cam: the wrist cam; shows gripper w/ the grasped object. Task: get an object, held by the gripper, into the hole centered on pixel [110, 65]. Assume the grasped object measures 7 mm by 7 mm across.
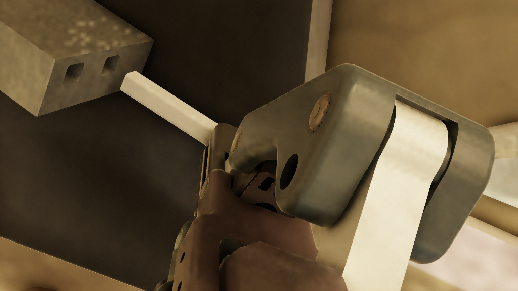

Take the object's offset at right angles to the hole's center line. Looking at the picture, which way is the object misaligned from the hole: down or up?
Down

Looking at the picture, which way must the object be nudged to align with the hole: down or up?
Up

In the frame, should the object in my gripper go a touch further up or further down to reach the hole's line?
up

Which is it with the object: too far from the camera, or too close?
Too far from the camera, 6.4 mm.

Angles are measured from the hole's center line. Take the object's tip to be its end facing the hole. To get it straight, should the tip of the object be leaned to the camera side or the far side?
Lean it 3° to the far side.

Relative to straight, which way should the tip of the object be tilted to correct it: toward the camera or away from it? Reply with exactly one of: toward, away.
away
